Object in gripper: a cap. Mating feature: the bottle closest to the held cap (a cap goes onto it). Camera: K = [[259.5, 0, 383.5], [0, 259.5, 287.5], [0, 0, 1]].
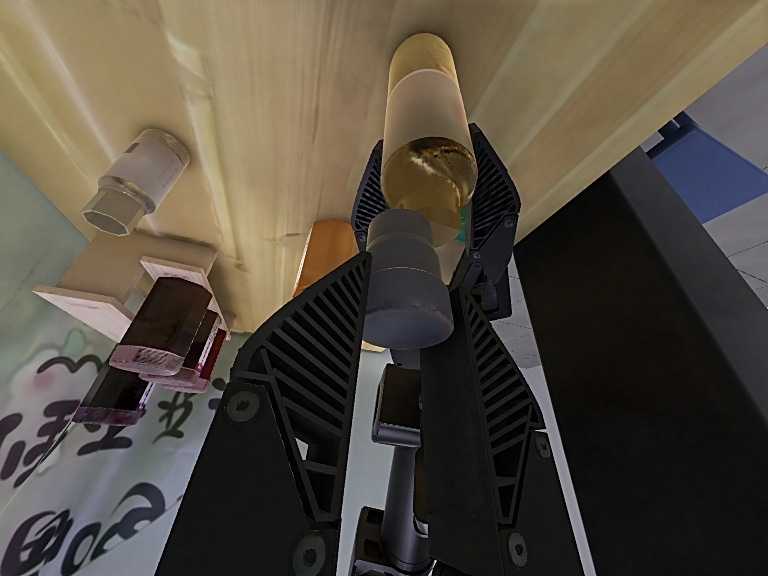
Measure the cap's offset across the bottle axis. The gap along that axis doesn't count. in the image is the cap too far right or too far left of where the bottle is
too far left

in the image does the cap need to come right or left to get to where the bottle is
right

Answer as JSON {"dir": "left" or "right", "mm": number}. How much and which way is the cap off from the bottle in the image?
{"dir": "left", "mm": 12.7}

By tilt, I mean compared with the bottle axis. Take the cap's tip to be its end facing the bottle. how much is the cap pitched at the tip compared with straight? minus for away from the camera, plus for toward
-2.9°
